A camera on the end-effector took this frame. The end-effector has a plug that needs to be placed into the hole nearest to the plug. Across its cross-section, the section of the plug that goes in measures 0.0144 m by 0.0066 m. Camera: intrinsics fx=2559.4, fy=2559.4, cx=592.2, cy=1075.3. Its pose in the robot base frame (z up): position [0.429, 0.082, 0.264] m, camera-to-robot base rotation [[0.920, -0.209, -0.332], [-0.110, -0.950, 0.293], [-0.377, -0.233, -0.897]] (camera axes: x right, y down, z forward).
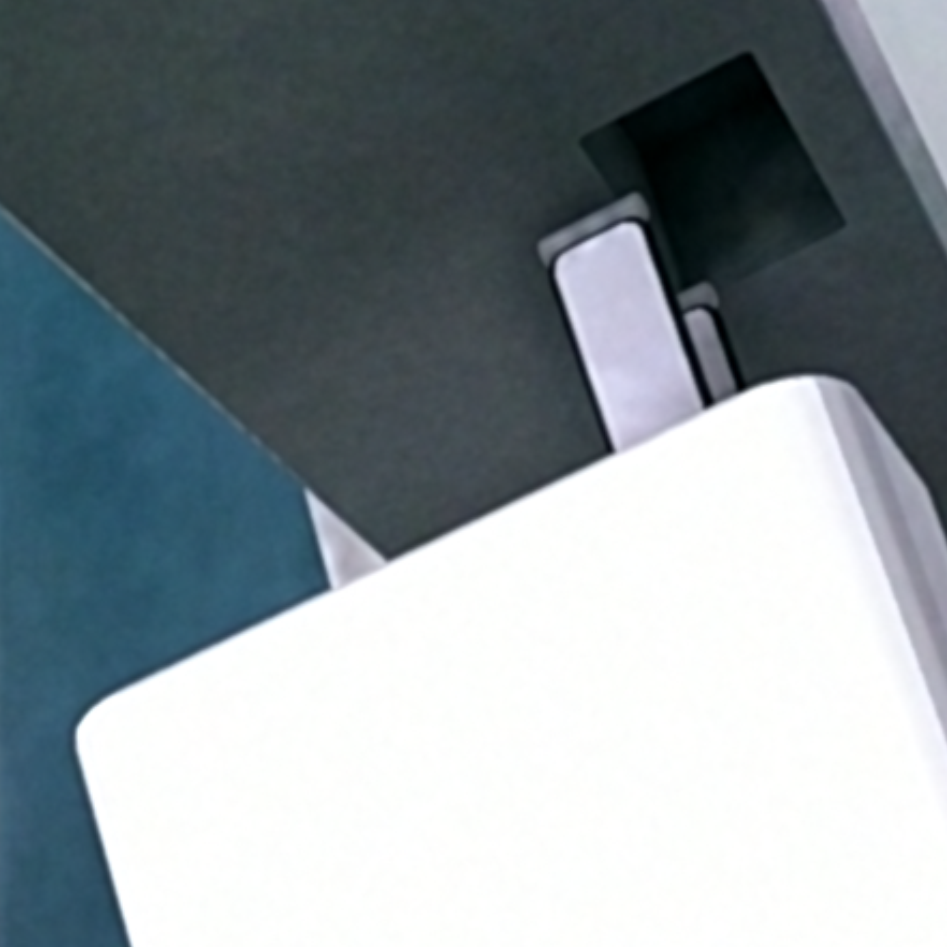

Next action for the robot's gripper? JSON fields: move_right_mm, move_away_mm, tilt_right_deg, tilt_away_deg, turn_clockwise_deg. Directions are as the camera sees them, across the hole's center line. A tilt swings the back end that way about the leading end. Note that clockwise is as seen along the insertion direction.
{"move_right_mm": 6.6, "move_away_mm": -1.6, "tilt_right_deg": -1, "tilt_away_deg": -7, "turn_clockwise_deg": 0}
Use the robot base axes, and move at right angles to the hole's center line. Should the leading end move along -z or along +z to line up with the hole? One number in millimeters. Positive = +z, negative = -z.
+1
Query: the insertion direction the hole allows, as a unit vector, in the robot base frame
[-0.16, 0.99, 0.00]
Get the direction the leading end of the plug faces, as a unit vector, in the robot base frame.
[-0.15, 0.98, 0.12]
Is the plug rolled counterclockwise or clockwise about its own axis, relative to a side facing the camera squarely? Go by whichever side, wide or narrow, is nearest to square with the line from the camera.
Counterclockwise
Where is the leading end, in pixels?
[626, 263]
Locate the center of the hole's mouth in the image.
[718, 184]
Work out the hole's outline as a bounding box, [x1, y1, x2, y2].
[575, 48, 848, 304]
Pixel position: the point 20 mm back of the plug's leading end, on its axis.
[729, 558]
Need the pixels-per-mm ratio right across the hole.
17.1
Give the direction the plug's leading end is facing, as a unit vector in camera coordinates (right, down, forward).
[-0.30, -0.93, 0.23]
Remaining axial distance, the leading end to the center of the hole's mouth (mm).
2 mm
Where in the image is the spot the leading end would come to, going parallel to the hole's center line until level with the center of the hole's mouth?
[619, 241]
